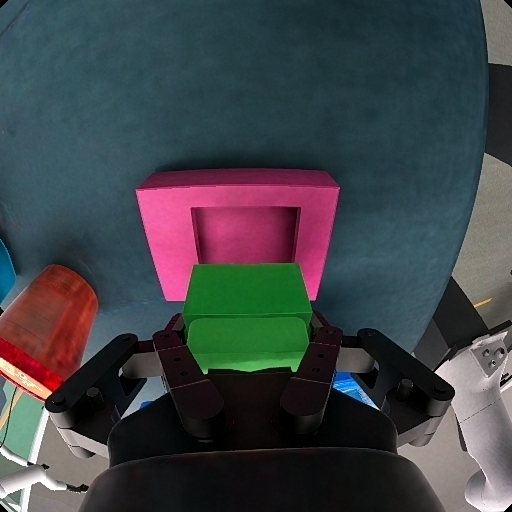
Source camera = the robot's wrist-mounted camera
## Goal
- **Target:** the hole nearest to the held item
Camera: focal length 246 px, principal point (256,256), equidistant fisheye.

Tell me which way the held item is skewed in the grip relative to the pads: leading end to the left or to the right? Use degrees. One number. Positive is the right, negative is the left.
0.3
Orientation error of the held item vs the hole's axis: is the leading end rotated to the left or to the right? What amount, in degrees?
left, 1.0°
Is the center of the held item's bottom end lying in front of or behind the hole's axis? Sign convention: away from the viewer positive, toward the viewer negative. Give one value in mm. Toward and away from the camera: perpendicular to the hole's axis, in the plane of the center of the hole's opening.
21.7
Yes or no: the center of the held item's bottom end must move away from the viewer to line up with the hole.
no
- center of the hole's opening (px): (246,251)
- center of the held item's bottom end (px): (246,300)
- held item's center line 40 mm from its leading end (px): (248,353)
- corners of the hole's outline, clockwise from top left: (190,207), (301,206), (290,286), (202,287)
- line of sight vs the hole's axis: 36.2°
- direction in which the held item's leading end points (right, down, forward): [-0.04, -0.61, 0.79]
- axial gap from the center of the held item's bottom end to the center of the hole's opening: 24.0 mm
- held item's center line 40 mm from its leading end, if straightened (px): (246,352)
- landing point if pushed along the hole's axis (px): (246,275)
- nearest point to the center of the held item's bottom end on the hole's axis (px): (245,275)
